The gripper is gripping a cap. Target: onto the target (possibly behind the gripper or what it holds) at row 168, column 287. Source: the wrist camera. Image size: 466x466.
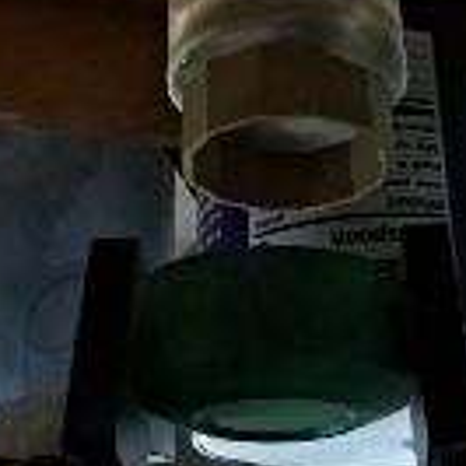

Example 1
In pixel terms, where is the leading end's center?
[273, 300]
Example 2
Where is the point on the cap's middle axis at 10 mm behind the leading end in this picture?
[274, 365]
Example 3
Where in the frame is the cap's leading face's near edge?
[270, 243]
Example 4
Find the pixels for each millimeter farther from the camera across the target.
2.8
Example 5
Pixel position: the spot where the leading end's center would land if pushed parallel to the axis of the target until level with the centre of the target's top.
[270, 148]
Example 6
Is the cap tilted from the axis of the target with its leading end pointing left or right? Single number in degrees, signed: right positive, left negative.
0
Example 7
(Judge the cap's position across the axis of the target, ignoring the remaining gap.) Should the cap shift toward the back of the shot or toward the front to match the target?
Toward the back
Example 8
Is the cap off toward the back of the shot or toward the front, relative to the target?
Toward the front
